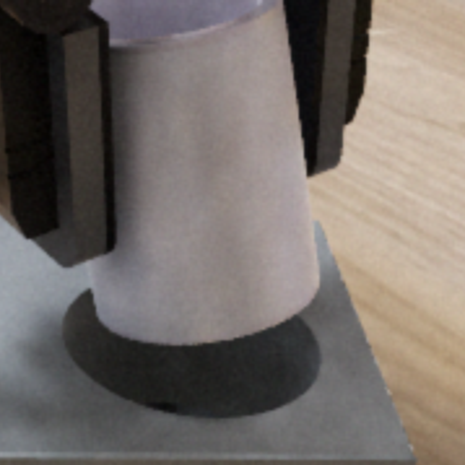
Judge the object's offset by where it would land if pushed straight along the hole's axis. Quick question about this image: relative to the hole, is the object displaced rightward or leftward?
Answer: It's displaced rightward.

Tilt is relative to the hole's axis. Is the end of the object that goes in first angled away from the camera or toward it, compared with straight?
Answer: toward

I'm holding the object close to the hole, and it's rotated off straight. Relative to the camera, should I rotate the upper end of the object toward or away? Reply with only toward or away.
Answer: toward

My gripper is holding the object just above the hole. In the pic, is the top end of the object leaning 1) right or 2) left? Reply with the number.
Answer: 2

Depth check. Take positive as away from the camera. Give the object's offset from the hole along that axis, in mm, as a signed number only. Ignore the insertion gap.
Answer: +1.8
